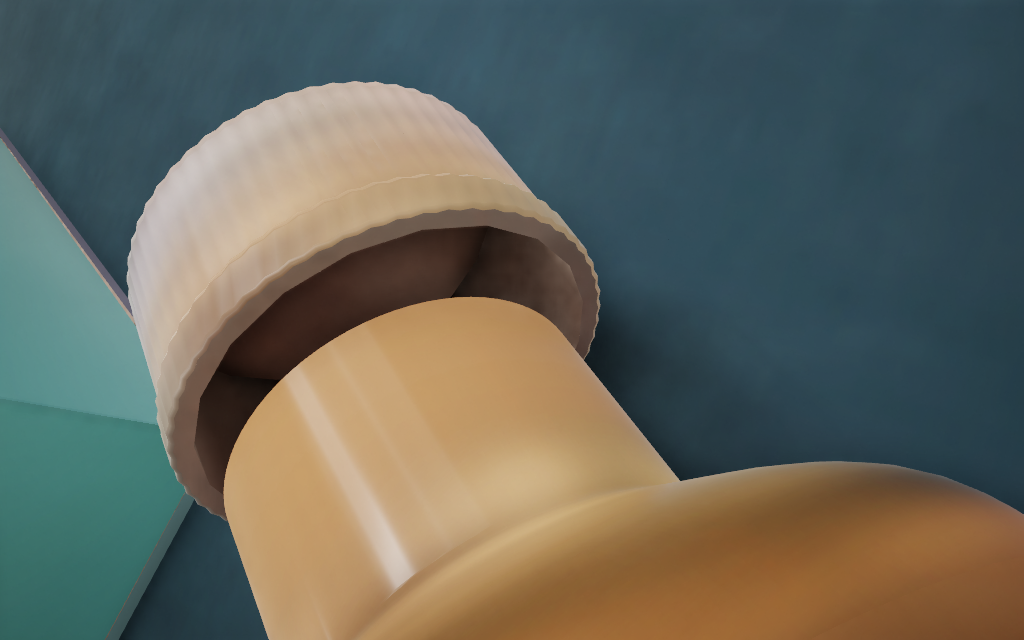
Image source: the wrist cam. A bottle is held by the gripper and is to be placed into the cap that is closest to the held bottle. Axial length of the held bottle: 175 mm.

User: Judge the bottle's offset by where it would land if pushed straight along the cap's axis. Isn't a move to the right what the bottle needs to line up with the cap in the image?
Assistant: Yes

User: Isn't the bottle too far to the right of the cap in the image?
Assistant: No

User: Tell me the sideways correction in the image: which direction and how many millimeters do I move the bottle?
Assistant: Right, 2 mm

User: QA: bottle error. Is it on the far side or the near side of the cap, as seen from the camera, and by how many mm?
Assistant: Far side, 3 mm

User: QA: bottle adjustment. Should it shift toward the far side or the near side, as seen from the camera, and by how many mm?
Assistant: Near side, 3 mm

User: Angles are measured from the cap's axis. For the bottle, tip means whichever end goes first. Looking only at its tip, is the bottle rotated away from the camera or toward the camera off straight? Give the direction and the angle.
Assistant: Away from the camera, 6°

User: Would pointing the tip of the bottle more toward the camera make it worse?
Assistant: No

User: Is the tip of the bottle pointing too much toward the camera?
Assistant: No
